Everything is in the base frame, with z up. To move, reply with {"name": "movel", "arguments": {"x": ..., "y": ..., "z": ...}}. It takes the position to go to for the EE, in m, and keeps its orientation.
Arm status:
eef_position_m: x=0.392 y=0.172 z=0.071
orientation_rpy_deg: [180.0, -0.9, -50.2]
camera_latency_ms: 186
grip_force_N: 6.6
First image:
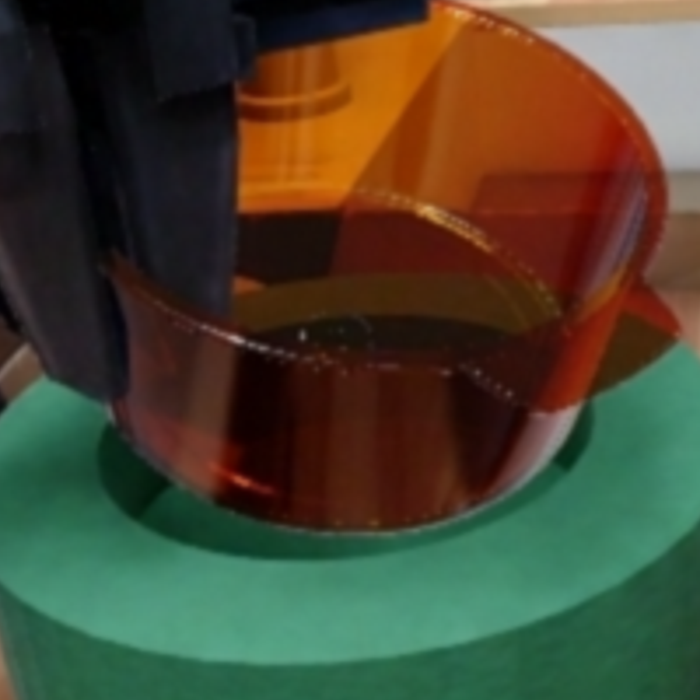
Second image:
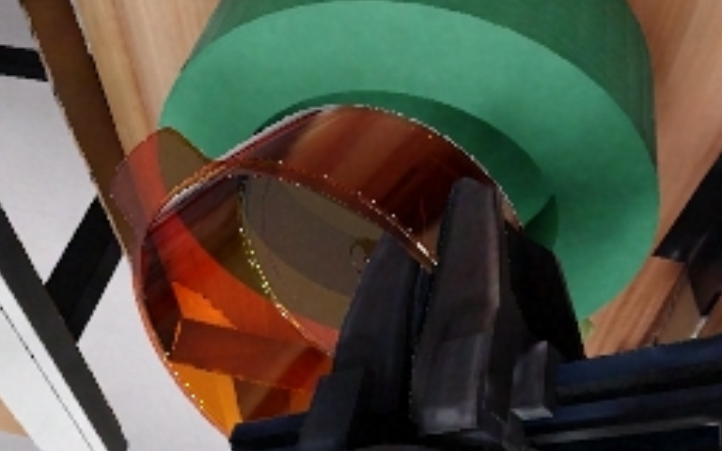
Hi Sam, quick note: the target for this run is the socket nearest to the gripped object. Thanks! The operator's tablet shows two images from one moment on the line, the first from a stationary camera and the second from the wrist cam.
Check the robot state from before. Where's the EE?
x=0.392 y=0.172 z=0.071
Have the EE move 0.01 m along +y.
{"name": "movel", "arguments": {"x": 0.392, "y": 0.182, "z": 0.071}}
